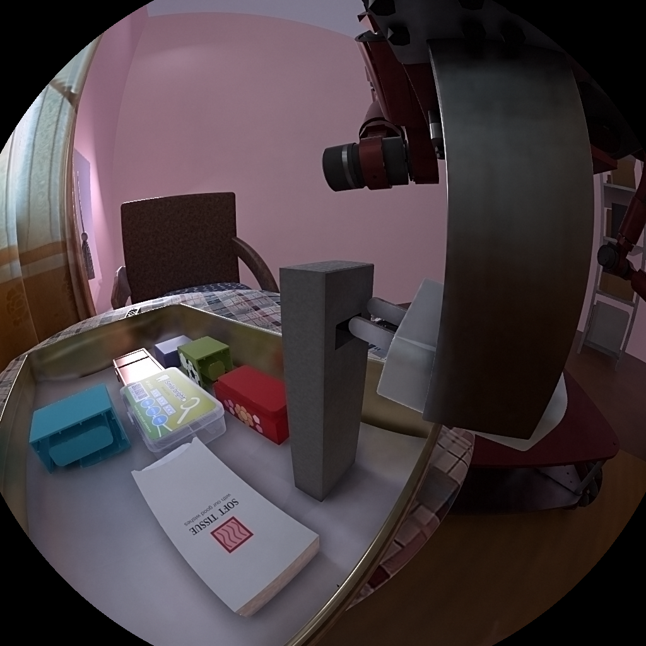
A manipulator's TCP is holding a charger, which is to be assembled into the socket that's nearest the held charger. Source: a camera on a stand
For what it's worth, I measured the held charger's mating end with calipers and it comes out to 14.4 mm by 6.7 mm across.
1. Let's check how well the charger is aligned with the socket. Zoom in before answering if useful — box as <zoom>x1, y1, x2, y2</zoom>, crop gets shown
<zoom>300, 250, 450, 400</zoom>
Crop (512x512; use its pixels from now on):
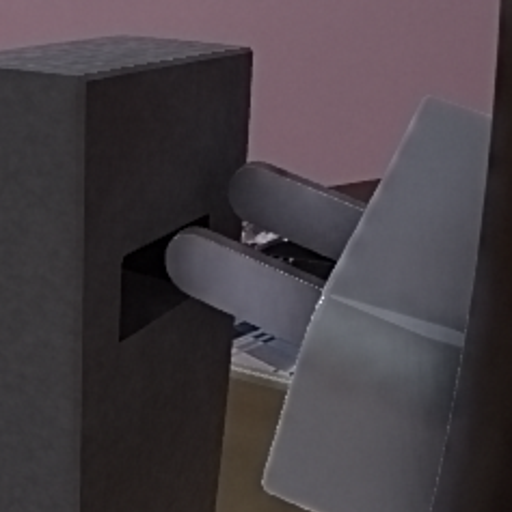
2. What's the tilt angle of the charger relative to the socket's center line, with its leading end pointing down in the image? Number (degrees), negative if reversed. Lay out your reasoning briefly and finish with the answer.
Leading end at (199, 214)
20 mm back along its center line: (414, 294)
If it were straight, that would be at (419, 262)
The difference has a component of 31.6 px down in the image
At about 12.31 px/mm, that's 31.6 / 12.31 = 2.6 mm
Its tail end leans asin(2.6 / 20) = 7° that way, so its leading end points up in the image
Final answer: -7
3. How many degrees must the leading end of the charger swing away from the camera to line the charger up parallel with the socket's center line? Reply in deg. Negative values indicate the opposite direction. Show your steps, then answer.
If it were straight, the charger would be seen about 64° from end-on
It's seen about 74° from end-on
Its tail end leans 74 - 64 = 10° farther from the camera, so its leading end points closer to the camera
Final answer: 10
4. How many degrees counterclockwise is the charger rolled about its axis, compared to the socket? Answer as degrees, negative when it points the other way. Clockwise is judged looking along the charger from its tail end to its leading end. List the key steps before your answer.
Across its leading end, its midline runs from (195, 239) to (203, 189)
Matched to the socket, that would run from (192, 242) to (206, 186)
So it's rolled about 14° counterclockwise
Final answer: 14
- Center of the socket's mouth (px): (167, 274)
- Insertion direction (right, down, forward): [-0.81, -0.20, 0.55]
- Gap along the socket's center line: 2.0 mm
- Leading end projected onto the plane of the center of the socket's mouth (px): (179, 210)
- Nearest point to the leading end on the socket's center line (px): (187, 279)
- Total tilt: 12°
